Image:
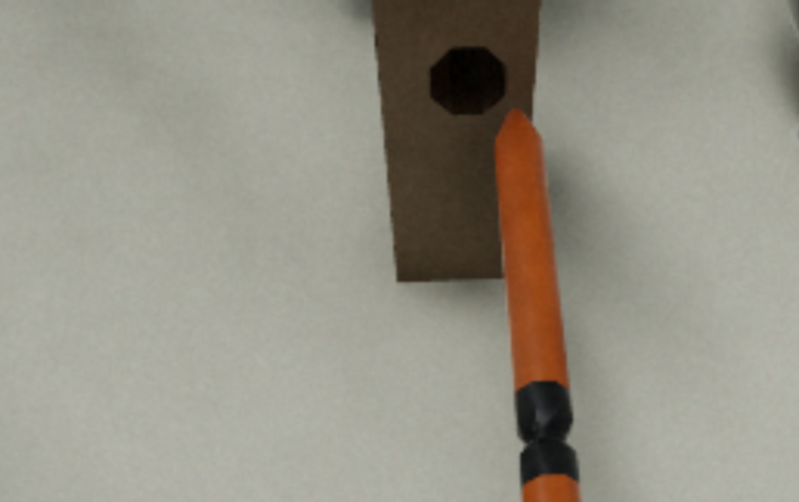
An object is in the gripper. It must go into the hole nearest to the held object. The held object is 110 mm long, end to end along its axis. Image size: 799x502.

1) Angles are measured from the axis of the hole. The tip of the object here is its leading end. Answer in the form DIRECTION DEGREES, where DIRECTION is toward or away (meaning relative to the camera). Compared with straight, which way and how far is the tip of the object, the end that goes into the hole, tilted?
away 4
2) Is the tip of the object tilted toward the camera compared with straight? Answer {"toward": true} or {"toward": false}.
{"toward": false}
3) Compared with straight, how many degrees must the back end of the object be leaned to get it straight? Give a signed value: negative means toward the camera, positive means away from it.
+4°
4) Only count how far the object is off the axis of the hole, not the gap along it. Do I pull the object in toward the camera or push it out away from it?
Pull it in toward the camera, 4 mm.
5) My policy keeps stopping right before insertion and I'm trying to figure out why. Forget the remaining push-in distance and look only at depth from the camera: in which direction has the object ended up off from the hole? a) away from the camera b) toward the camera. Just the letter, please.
a
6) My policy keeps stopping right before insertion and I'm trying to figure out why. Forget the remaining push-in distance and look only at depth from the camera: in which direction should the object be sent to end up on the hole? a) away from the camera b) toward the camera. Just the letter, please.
b
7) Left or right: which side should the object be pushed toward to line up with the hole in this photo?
left
